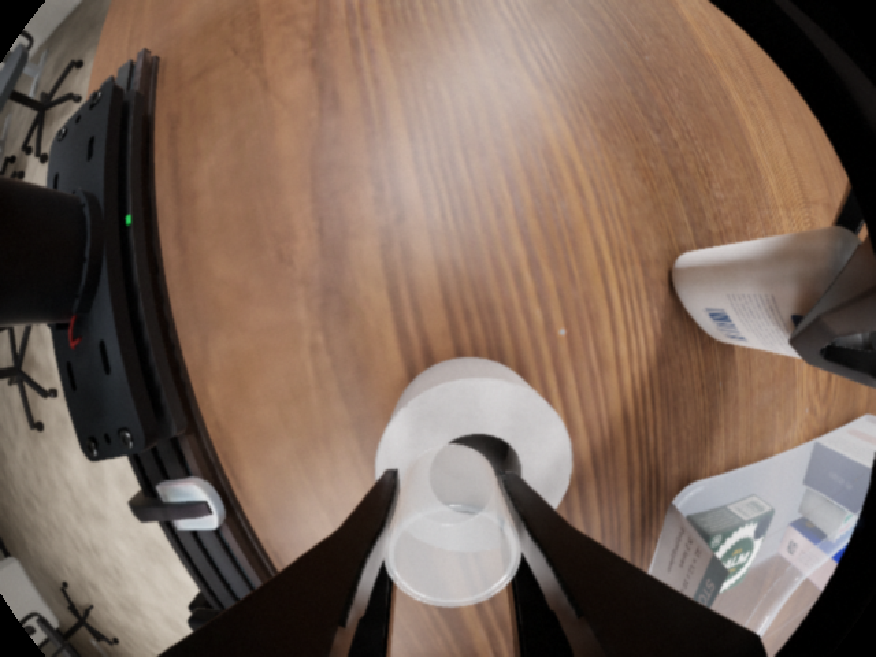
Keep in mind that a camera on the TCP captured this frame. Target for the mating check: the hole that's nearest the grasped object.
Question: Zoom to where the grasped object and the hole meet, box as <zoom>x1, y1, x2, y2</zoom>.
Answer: <zoom>300, 410, 540, 650</zoom>
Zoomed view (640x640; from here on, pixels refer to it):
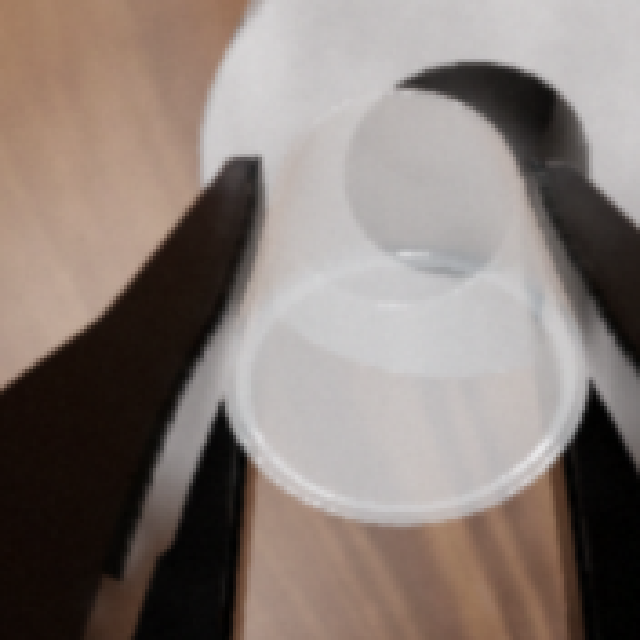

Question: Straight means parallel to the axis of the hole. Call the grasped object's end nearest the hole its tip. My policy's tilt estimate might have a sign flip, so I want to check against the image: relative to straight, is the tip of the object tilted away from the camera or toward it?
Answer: The tip is tilted away from the camera.

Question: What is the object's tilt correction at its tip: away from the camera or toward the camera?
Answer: The tip needs 6° toward the camera.

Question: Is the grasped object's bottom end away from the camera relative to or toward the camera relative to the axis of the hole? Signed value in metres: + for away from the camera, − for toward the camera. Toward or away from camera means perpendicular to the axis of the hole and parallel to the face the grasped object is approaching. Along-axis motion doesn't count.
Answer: 0.0008
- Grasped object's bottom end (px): [398, 203]
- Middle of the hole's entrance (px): [468, 175]
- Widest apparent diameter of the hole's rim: 247 px
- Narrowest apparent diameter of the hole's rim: 212 px
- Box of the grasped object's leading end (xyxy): [275, 87, 521, 307]
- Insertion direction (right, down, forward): [0.02, -0.07, 1.00]
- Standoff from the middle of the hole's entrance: 0.0037 m
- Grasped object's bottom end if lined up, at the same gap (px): [471, 189]
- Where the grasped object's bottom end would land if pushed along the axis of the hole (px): [398, 188]
